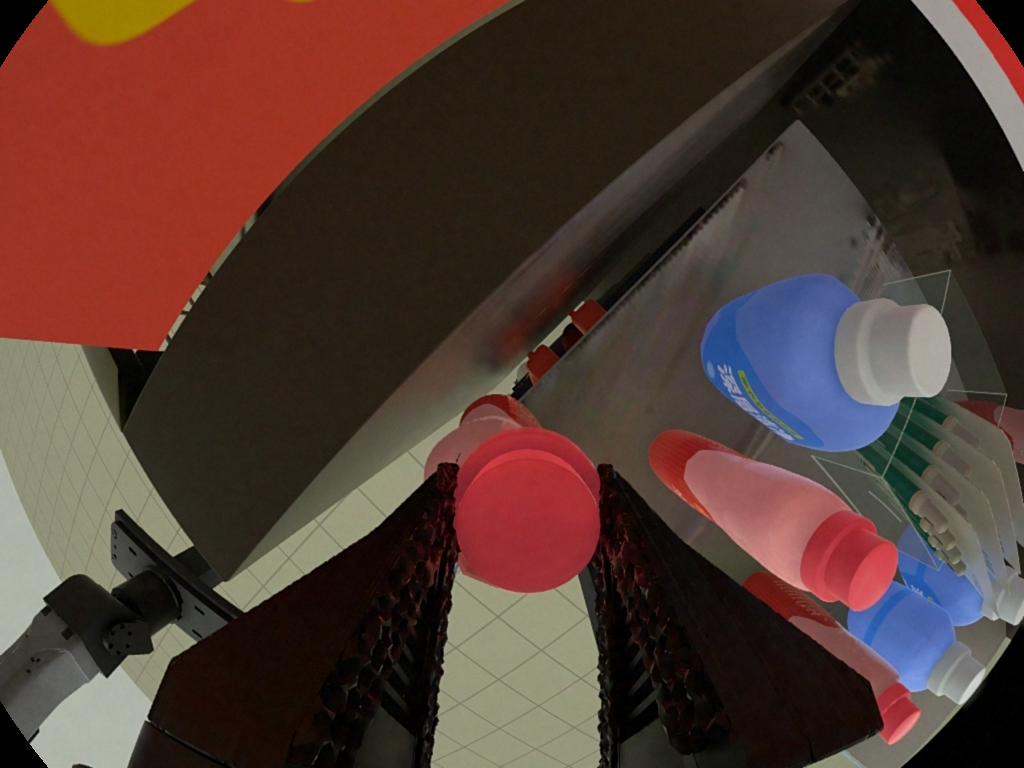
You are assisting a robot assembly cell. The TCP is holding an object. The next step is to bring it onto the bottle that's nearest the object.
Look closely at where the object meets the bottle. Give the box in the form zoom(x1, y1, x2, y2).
zoom(370, 290, 790, 710)
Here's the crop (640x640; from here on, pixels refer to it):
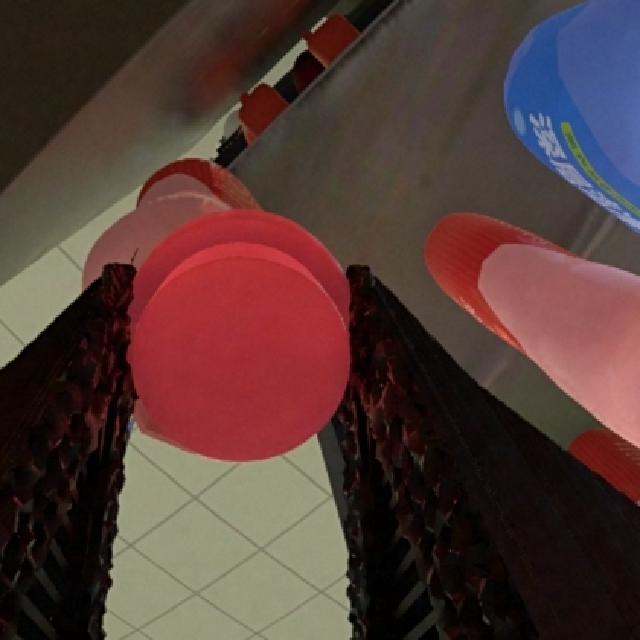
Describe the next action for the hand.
Tilt the object's rear end 5° farther from the camera, pivoting on its leading end. Move the object 7 mm left and 19 mm farther from the camera. Then guide it straight on.
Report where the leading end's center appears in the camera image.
(240, 317)
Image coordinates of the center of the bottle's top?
(195, 387)
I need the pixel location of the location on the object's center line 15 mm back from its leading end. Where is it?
(240, 341)
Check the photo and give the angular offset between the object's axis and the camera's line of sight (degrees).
13
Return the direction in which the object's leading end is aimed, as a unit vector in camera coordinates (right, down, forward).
[0.03, 0.05, 1.00]
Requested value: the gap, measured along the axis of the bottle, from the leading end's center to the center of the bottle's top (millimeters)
13
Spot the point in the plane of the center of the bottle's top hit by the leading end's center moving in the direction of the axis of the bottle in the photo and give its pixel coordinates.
(239, 296)
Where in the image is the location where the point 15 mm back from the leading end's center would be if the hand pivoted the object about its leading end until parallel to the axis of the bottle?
(241, 349)
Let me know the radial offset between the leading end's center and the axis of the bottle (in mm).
21
